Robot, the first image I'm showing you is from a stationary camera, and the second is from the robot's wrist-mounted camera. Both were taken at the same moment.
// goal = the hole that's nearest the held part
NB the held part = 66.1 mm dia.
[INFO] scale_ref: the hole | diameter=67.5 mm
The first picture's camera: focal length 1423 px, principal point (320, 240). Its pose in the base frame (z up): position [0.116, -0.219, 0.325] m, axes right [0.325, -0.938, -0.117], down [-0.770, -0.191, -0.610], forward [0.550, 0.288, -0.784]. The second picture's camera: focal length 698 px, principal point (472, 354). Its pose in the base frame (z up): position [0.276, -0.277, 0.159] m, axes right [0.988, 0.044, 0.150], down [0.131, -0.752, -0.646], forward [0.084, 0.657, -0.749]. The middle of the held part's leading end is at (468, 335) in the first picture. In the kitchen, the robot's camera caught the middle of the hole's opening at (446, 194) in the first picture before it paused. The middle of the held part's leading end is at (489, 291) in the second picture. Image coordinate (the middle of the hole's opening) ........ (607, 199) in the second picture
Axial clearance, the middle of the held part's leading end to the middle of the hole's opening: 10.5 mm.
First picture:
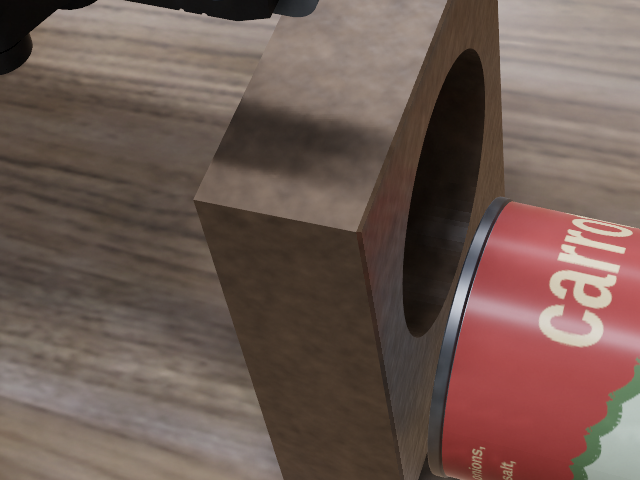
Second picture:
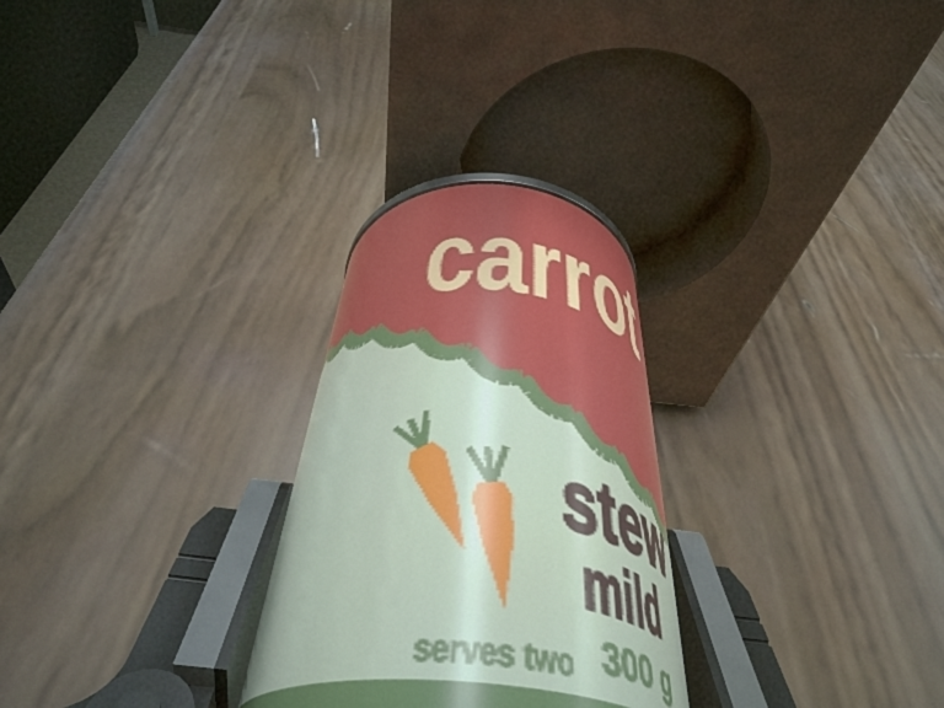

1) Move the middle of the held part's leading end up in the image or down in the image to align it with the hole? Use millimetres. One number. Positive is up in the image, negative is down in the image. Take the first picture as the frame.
+31

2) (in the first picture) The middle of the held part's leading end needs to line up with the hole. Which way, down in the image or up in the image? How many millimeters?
31 mm up

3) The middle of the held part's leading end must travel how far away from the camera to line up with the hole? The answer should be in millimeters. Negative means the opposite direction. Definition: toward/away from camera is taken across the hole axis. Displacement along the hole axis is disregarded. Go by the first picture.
-6

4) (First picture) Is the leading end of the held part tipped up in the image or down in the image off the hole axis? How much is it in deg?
1.5° up

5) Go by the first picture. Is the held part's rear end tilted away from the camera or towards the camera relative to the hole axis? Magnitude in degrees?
0.9° away

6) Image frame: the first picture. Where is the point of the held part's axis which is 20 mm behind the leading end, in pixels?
(553, 355)

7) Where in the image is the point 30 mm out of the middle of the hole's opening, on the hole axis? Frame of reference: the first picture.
(575, 218)

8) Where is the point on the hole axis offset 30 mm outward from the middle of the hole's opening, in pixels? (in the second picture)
(620, 294)

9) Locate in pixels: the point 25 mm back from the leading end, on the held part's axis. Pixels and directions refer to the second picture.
(484, 377)

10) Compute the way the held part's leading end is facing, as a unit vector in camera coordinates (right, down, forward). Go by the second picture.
[0.06, -0.77, 0.64]

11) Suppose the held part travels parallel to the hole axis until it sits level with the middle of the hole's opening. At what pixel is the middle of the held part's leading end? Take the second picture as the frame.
(491, 261)

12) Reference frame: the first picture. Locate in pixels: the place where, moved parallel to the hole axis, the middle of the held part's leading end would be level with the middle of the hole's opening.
(425, 325)
